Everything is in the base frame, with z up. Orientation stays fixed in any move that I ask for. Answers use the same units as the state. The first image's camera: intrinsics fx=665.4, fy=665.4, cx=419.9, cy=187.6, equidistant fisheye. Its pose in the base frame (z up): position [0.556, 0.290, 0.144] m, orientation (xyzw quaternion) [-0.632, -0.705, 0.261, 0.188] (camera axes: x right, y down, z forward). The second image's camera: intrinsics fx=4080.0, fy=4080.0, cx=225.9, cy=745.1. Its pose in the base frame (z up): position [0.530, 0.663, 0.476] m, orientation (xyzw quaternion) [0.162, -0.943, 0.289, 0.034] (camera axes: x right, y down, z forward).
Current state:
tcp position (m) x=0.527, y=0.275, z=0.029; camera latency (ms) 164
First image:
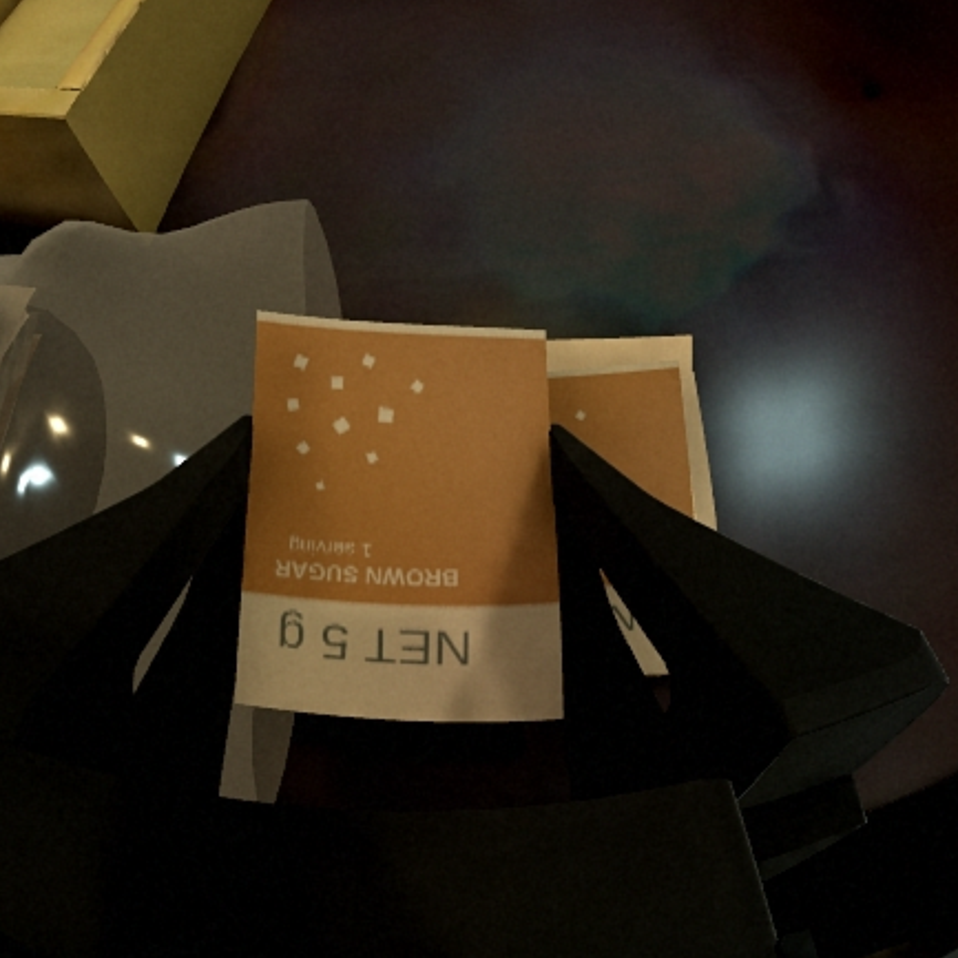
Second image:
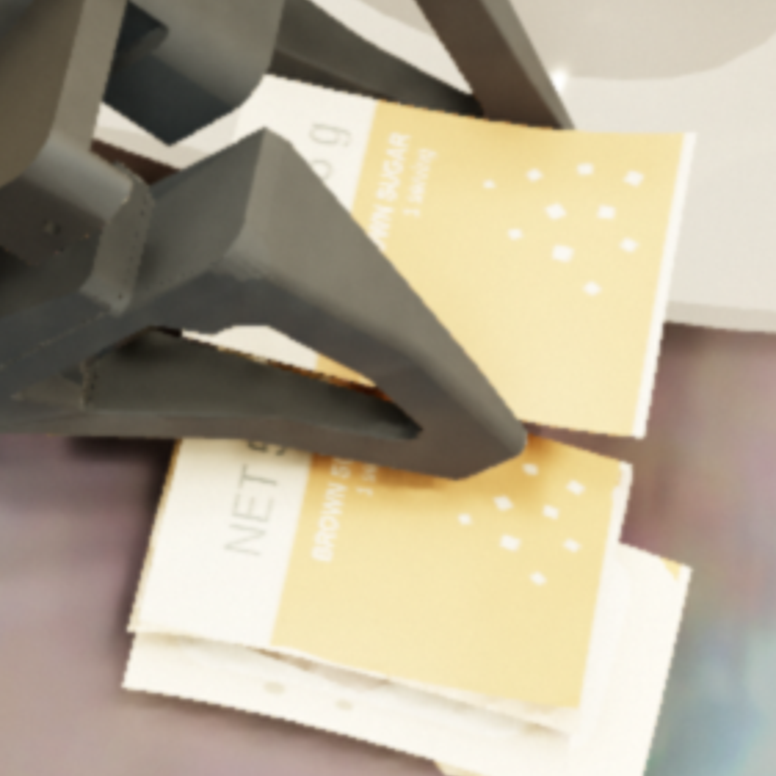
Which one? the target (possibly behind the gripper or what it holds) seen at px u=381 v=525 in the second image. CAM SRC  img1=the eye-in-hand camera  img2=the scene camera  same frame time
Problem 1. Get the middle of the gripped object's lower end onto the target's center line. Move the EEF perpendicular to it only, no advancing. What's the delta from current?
x=-0.004, y=0.028, z=0.000
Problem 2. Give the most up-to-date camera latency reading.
164 ms
